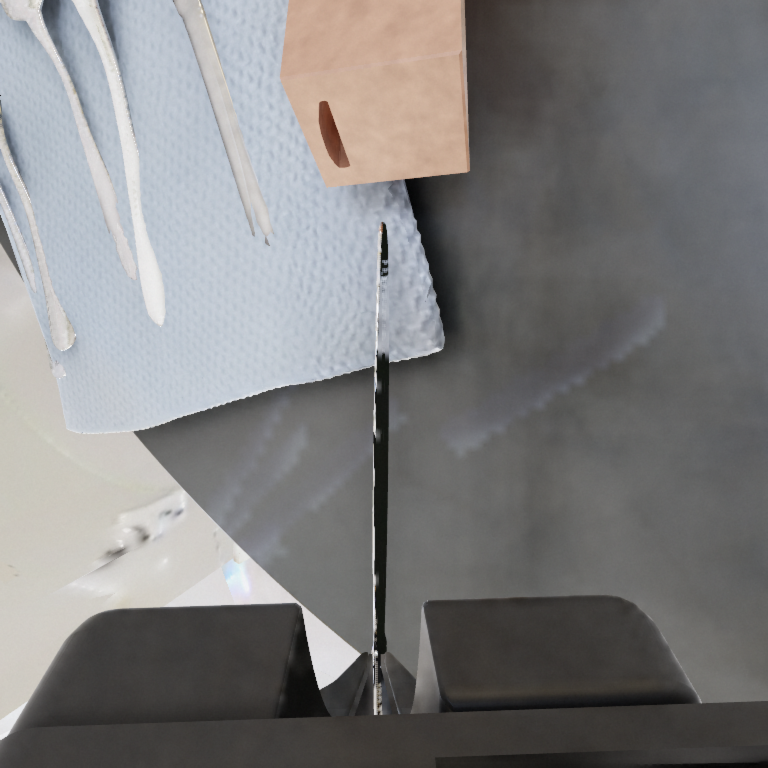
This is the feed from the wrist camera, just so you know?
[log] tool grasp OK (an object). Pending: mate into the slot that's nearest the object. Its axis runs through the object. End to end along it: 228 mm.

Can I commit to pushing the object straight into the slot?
Not yet. Swing the object's rear end 3° to the left and 31° toward the viewer, pivoting on its leading end. Shift the object 12.4 mm to the left and 17.4 mm toward the viewer. Then guide it straight in.
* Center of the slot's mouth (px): [331, 137]
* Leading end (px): [382, 221]
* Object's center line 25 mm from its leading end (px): [381, 327]
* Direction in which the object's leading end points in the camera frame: [0.02, -0.98, -0.21]
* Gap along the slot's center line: 7.5 mm
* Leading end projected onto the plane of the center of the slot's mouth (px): [383, 195]
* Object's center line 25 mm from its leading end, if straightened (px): [379, 317]
